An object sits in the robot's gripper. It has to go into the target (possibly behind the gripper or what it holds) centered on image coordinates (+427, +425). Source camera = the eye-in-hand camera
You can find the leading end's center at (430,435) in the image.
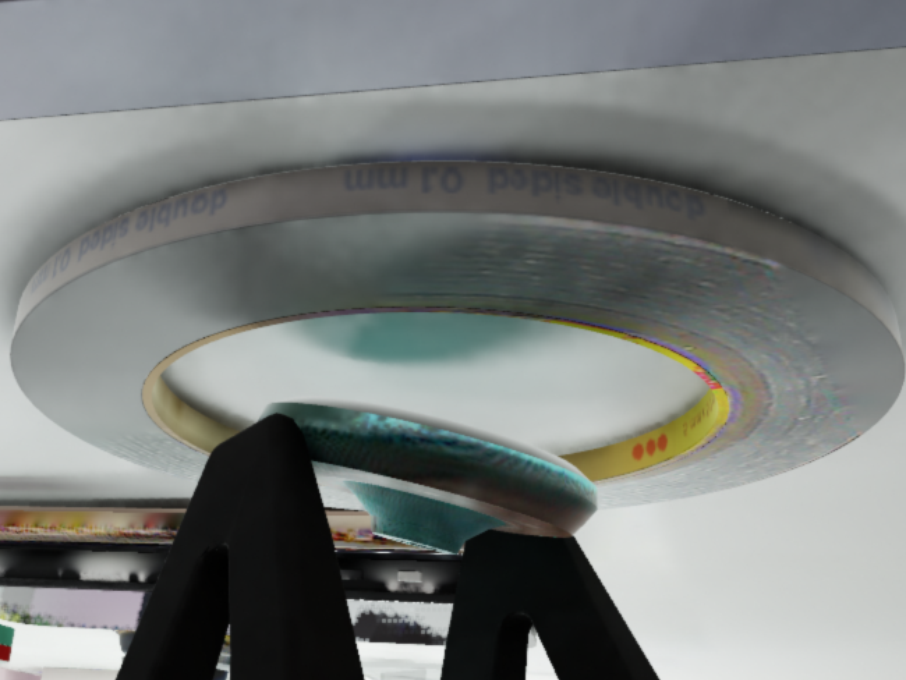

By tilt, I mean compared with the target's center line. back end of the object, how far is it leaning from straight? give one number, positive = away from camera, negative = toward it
+9°
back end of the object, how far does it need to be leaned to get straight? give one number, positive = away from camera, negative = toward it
-9°
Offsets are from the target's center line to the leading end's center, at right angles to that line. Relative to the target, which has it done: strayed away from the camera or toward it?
toward
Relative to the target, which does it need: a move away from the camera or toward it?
away
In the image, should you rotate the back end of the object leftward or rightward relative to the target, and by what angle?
Rightward, 12°
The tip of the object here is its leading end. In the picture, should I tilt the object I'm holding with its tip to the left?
Yes
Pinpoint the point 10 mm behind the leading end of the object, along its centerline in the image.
(412,512)
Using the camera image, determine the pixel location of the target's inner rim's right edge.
(710,432)
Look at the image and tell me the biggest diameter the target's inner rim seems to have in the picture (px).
567
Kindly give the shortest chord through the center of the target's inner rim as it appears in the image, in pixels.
179
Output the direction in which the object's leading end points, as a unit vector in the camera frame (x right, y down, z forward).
[0.25, -0.94, 0.23]
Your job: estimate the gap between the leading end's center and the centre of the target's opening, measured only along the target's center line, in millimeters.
6
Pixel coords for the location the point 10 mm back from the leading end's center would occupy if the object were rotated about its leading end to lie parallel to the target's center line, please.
(429,512)
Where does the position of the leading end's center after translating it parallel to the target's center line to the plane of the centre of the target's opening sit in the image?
(431,389)
